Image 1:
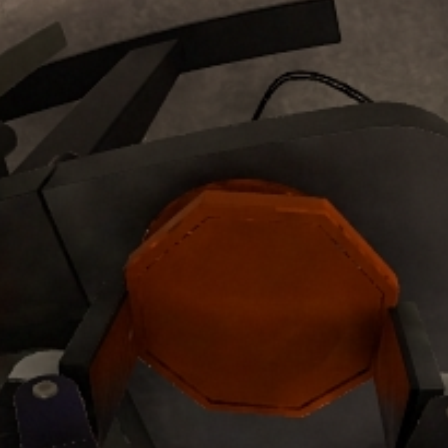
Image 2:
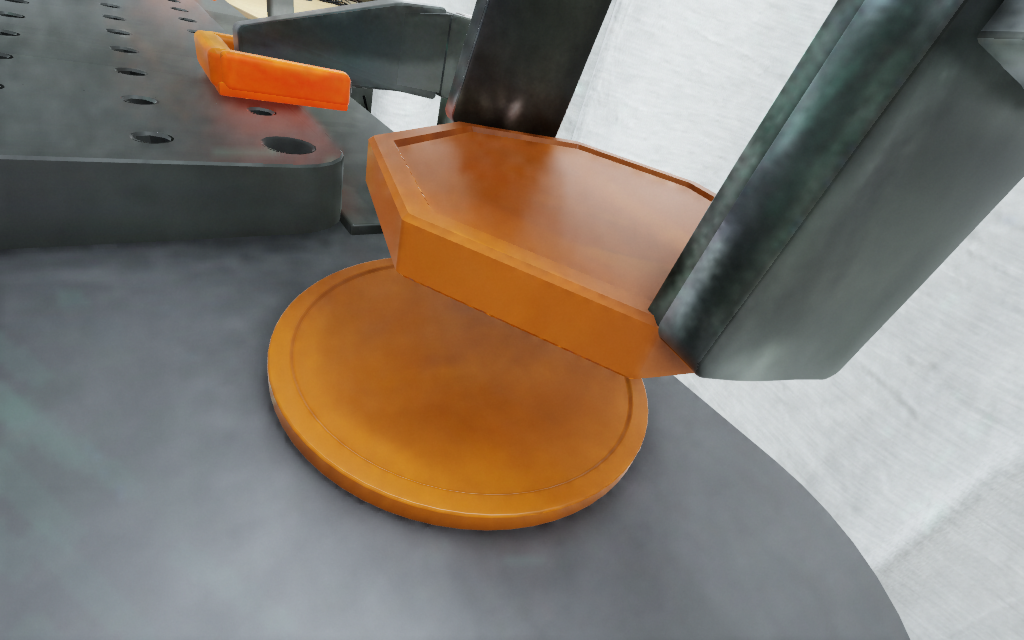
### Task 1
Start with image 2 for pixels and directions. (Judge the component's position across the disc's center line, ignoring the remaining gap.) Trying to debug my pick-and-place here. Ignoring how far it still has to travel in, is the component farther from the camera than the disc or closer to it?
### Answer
Farther

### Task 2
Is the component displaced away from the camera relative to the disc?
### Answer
Yes

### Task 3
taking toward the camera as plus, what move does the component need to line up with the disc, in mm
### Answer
+2.6 mm

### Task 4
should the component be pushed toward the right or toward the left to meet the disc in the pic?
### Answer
toward the left

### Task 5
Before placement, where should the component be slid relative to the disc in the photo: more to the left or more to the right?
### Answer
It should be slid more to the left.

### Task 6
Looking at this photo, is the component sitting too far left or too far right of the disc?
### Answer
It's sitting too far right.
